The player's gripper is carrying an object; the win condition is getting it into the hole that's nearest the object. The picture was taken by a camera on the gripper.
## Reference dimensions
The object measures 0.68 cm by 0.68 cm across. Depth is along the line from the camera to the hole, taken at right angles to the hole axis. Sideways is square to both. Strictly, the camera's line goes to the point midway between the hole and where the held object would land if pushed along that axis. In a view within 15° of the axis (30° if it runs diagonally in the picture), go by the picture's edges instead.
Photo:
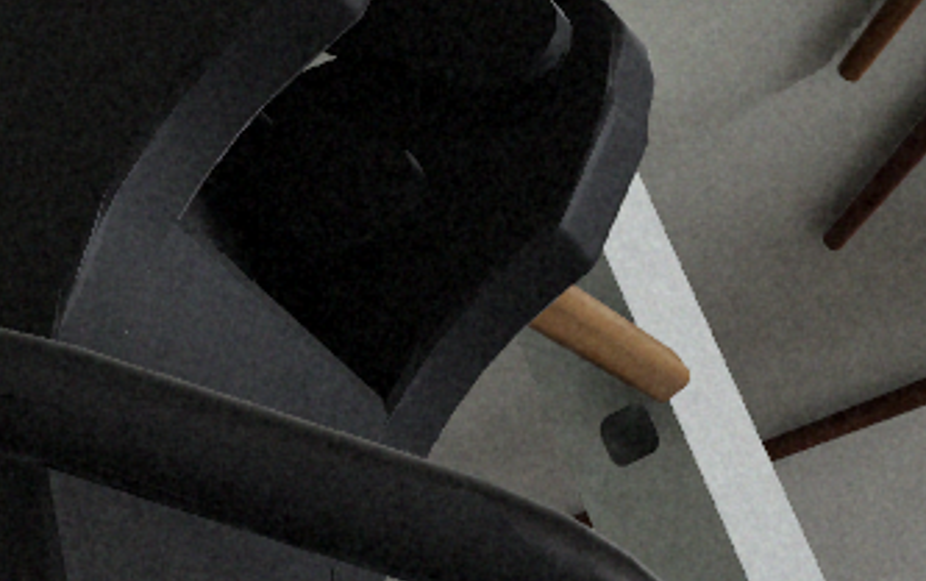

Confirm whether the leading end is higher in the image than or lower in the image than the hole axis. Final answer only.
higher
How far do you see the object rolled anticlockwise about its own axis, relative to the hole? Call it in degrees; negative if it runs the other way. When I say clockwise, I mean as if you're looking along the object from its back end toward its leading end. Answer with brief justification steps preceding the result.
Across its leading end, its midline runs from [646, 391] to [683, 361]
Matched to the hole, that would run from [644, 386] to [686, 365]
So it's rolled about 13° anticlockwise
Answer: 13
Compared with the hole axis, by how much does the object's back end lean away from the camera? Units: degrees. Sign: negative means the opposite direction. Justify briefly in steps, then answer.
If it were straight, the object would be seen about 23° from end-on
It's seen about 22° from end-on
Its back end leans 23 - 22 = 1° nearer to the camera, so its leading end points further from the camera
Answer: -1
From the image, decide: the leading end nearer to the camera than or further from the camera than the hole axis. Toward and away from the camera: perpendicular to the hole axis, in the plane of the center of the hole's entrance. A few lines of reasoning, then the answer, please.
Leading end at [665, 376], hole at [629, 434]
Gap along the axis ≈ 3.9 mm
Pushed straight in, it lands at [674, 382]
Its miss has a component of 13.4 px nearer to the camera
Scale that way ≈ 6.58 px/mm
Offset = 13.4 / 6.58 = 2.0 mm
Answer: nearer
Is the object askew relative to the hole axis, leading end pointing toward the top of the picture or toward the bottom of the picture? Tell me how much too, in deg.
0°
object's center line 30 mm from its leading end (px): [590, 330]
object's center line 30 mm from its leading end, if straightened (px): [587, 327]
